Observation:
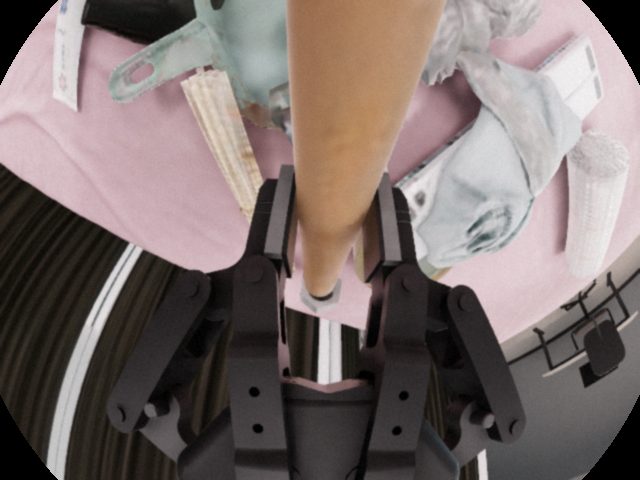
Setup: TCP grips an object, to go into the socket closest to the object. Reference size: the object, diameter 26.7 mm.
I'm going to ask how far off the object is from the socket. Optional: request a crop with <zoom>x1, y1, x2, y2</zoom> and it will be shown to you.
<zoom>270, 220, 370, 320</zoom>
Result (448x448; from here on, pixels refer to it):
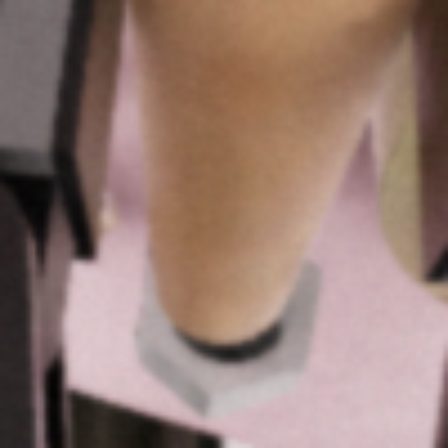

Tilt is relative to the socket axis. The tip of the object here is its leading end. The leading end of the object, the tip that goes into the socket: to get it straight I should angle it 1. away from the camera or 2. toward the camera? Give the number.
2

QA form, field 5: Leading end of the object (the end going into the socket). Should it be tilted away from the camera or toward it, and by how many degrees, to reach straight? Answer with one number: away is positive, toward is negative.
-3°

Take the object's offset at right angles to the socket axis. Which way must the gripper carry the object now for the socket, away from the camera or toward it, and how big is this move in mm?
Away from the camera, 2.2 mm.

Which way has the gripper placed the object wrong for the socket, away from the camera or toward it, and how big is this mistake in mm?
Toward the camera, 2.2 mm.

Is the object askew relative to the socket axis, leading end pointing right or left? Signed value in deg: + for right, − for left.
0

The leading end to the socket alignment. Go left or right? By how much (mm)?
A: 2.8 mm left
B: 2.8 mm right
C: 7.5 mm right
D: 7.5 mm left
B

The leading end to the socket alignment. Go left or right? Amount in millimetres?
2.8 mm right

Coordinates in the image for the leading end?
(221, 278)

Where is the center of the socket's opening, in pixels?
(230, 301)

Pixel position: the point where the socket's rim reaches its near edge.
(216, 361)

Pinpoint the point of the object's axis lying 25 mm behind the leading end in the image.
(227, 247)

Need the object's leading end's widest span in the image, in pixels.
135

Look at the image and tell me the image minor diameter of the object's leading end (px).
130

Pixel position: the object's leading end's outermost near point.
(206, 343)

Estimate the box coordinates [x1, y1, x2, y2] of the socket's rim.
[167, 242, 292, 362]

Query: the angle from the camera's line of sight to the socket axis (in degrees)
15

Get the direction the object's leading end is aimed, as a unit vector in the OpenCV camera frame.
[-0.04, 0.39, 0.92]

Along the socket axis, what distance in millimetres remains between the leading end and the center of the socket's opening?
Unclear at this size: about 11 to 36 mm. A closer look would settle it.

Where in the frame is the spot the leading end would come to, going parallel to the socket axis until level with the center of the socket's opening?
(215, 308)

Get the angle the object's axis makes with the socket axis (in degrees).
3
